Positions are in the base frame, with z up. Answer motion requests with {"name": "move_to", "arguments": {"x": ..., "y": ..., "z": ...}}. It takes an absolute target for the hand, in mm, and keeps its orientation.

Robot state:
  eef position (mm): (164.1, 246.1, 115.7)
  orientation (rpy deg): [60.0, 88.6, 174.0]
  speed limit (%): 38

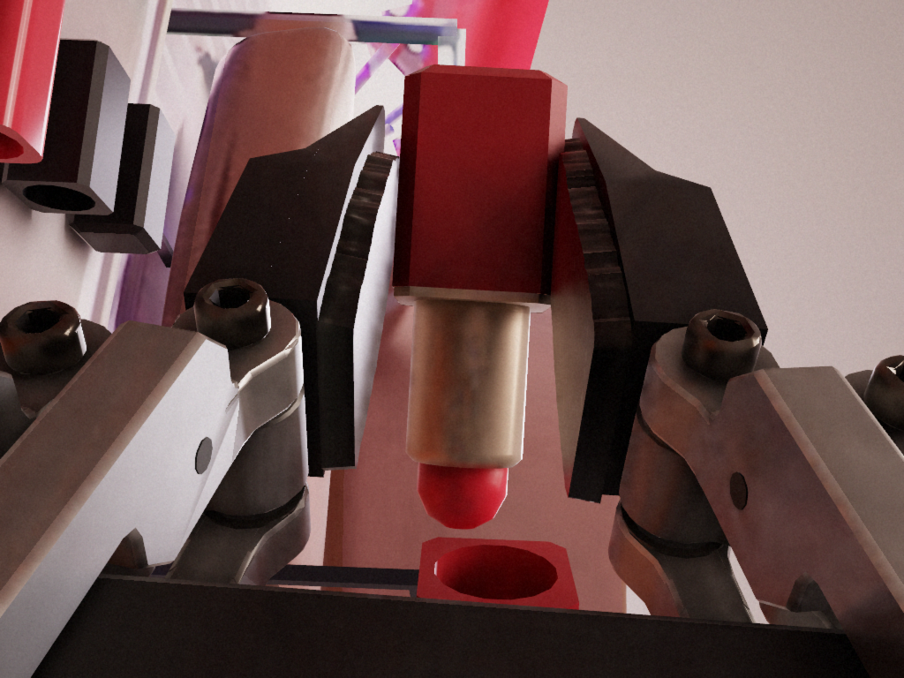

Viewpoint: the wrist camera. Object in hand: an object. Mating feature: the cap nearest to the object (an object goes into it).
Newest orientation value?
[60.0, 88.6, 174.0]
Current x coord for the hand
164.1
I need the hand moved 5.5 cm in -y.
{"name": "move_to", "arguments": {"x": 164.1, "y": 191.1, "z": 115.7}}
